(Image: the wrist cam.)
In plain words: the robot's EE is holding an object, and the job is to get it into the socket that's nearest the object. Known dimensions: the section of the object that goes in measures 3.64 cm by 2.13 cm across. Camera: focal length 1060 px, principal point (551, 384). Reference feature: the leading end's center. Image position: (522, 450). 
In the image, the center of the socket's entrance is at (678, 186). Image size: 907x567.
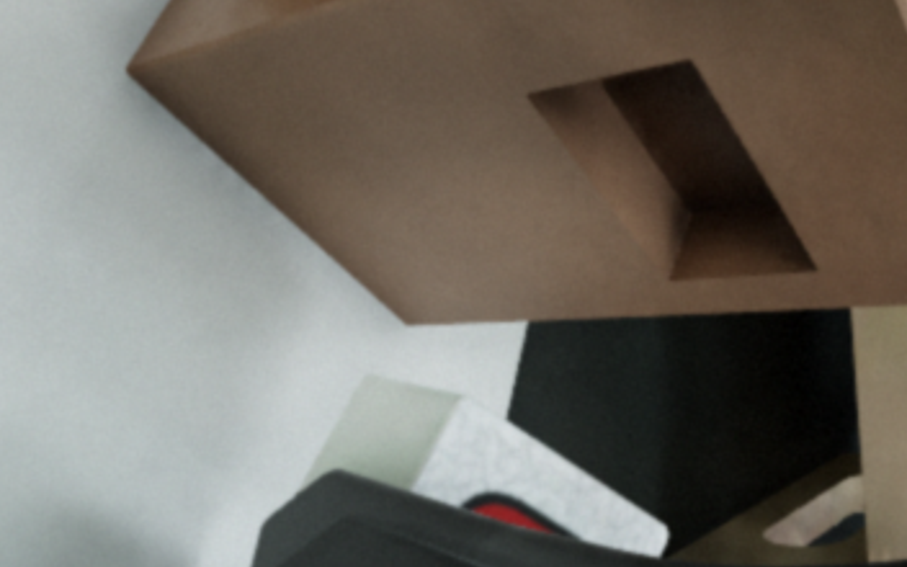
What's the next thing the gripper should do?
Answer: Tilt the object's back end 7° to the right and 12° toward the viewer, pivoting on its leading end. Twist it 9° clockwise, as seen from its back end. Move the object 7.0 mm to the right and 10.5 mm toward the viewer. Then push it straight in.
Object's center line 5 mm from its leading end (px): (503, 487)
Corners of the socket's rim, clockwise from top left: (523, 94), (692, 58), (819, 271), (667, 281)
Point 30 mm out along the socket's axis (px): (606, 395)
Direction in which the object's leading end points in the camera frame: [0.44, -0.87, 0.21]
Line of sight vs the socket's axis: 54°
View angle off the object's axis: 82°
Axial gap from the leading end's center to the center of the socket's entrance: 35.8 mm
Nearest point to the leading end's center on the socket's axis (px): (590, 440)
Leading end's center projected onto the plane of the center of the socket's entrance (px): (610, 213)
